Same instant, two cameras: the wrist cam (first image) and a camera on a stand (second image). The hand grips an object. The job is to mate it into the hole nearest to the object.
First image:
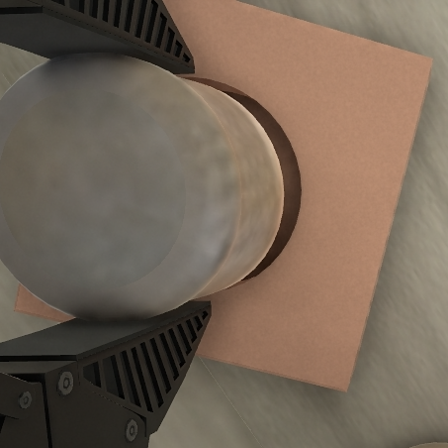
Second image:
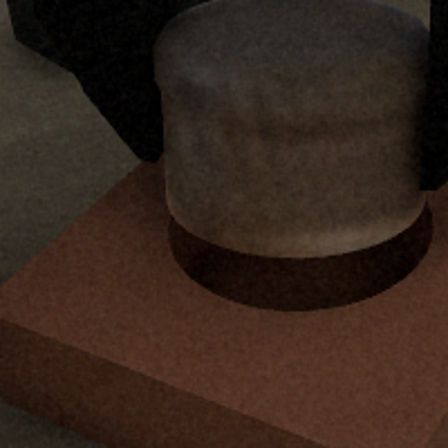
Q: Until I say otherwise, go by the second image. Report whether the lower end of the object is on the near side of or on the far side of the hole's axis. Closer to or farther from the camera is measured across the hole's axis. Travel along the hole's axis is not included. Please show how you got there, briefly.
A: The second image: leading end at [296, 196], hole at [300, 222]
The first image: leading end at [182, 190], hole at [193, 187]
Let g be the gap along the axis, d the offset away from the second image's camera, and s the offset to the right in the second image
s ≈ -0.8 mm
In the second image it looks 6.7 mm out along the axis: 0.79 g + 0.61 d = 6.7
In the first image it looks 3.1 mm out along the axis: 0.3 g + 0.91 d + 0.29 s = 3.1
Solving: g = 7.6 mm, d = 1.2 mm
=> far side
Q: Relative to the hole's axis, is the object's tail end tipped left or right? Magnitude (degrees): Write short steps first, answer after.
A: Leading end at [296, 196]
30 mm back along its center line: [295, 83]
If it were straight, that would be at [291, 92]
The difference has a component of 4.2 px right
At about 4.25 px/mm, that's 4.2 / 4.25 = 1.0 mm
Its tail end leans asin(1.0 / 30) = 2° that way, so its leading end points left
=> right, 2 degrees
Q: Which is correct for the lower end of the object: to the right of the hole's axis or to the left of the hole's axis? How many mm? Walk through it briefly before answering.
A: Leading end at [296, 196], hole at [300, 222]
Gap along the axis ≈ 7.5 mm
Pushed straight in, it lands at [297, 219]
Its miss has a component of 3.2 px left
Scale that way ≈ 3.94 px/mm
Offset = 3.2 / 3.94 = 0.8 mm
=> left, 0.8 mm
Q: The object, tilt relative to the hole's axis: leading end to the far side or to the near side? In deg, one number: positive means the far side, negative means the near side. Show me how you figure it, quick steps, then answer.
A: Leading end at [296, 196]
30 mm back along its center line: [295, 83]
If it were straight, that would be at [291, 92]
The difference has a component of 10.4 px to the far side
At about 2.22 px/mm, that's 10.4 / 2.22 = 4.7 mm
Its tail end leans asin(4.7 / 30) = 9° that way, so its leading end points to the near side
=> -9
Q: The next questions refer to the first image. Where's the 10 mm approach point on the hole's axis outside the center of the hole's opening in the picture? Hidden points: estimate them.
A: [182, 187]
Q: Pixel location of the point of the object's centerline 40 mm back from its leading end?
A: [100, 191]
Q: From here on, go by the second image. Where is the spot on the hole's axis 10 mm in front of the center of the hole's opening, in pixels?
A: [299, 190]
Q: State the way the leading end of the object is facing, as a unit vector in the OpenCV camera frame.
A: [-0.01, 0.86, 0.51]
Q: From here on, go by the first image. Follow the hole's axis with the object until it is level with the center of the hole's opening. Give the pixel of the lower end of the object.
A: [190, 191]
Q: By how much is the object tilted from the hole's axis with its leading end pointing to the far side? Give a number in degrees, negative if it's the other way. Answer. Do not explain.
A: -9
